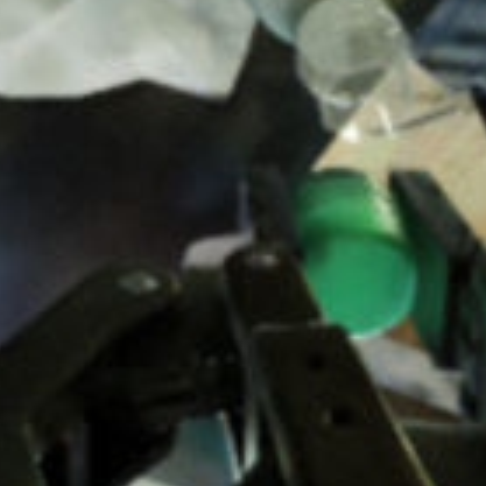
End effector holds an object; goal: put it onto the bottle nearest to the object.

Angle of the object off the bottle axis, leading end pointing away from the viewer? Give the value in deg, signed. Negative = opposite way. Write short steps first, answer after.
Leading end at [333, 218]
20 mm back along its center line: [350, 286]
If it were straight, that would be at [348, 293]
The difference has a component of 6.6 px toward the viewer
At about 3.93 px/mm, that's 6.6 / 3.93 = 1.7 mm
Its tail end leans asin(1.7 / 20) = 5° that way, so its leading end points away from the viewer
Answer: 5
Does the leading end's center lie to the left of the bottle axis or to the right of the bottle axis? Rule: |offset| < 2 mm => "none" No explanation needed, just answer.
left
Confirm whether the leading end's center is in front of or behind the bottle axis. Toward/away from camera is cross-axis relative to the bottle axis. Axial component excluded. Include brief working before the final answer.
Leading end at [333, 218], bottle at [368, 103]
Gap along the axis ≈ 17.1 mm
Pushed straight on, it lands at [322, 166]
Its miss has a component of 51.5 px away from the viewer
Scale that way ≈ 3.71 px/mm
Offset = 51.5 / 3.71 = 13.9 mm
Answer: behind
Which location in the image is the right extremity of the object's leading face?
[395, 204]
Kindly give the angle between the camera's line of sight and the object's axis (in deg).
38 degrees
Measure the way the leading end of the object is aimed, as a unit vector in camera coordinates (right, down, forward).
[0.06, -0.43, 0.90]
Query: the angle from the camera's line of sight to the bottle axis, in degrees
36 degrees
